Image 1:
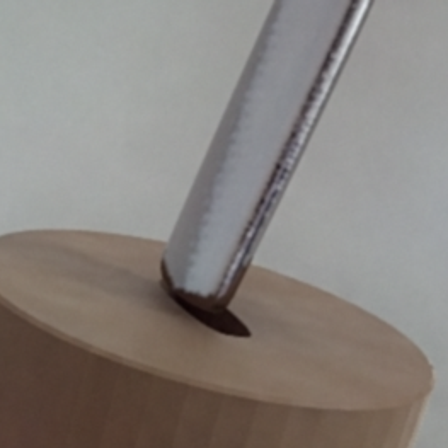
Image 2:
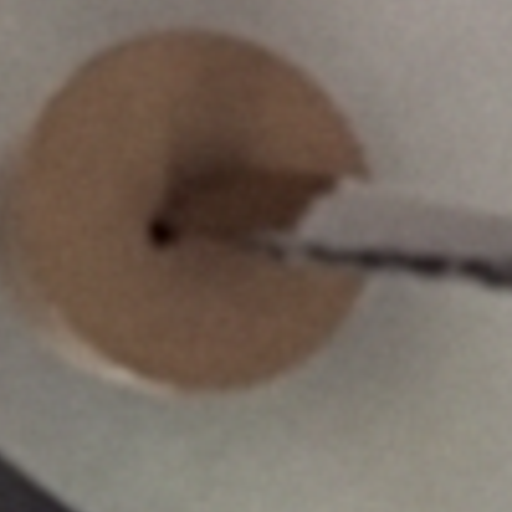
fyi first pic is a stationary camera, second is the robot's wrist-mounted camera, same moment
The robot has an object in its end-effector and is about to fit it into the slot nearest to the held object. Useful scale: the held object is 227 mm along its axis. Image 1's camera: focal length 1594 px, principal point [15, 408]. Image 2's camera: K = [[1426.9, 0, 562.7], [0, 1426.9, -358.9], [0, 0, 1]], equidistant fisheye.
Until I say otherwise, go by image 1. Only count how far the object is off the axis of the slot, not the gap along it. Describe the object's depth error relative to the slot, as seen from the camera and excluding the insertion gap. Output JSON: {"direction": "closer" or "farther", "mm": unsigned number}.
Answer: {"direction": "closer", "mm": 2}
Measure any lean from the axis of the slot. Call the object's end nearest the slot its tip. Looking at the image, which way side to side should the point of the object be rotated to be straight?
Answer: Right
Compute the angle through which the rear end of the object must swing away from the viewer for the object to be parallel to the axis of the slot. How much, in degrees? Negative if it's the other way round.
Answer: -5
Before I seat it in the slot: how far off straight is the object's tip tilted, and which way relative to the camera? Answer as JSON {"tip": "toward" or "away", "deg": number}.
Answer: {"tip": "toward", "deg": 5}
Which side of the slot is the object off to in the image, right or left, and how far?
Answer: Left, 3 mm
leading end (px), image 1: [187, 295]
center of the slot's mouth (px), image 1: [203, 306]
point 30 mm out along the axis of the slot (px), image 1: [263, 92]
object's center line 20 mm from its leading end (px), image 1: [249, 158]
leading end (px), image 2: [195, 194]
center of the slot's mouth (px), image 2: [204, 209]
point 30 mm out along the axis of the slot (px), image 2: [255, 195]
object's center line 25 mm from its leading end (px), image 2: [250, 205]
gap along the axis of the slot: 2 mm
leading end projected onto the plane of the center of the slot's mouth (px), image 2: [193, 195]
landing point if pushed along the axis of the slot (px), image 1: [184, 305]
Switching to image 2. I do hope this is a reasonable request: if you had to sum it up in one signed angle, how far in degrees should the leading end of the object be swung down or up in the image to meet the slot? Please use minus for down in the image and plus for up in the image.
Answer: -10°
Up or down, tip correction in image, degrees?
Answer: Down 10°
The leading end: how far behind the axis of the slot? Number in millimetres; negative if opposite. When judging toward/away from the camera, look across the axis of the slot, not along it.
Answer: -1
